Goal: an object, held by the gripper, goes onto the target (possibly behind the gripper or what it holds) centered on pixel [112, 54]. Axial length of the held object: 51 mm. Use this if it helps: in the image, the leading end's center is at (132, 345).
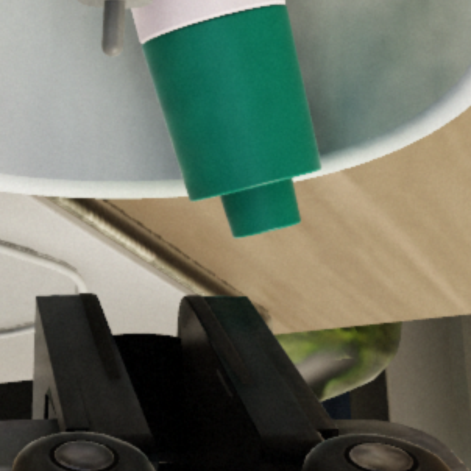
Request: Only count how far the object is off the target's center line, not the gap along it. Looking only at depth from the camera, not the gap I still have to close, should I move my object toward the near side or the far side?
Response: Toward the near side.
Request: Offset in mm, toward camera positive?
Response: -4 mm
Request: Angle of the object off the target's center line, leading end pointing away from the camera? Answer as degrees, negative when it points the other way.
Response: -2.4
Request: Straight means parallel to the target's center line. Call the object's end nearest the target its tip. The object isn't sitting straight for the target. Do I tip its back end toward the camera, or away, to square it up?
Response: Toward
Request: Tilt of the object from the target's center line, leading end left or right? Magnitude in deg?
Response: Left, 2.3 deg
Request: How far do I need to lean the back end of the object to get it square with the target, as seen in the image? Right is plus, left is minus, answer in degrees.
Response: -2.3°
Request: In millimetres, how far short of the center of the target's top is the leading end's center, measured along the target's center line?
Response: 35 mm
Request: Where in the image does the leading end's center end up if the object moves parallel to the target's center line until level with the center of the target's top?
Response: (128, 69)
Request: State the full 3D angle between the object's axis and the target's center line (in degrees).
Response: 3.3 deg
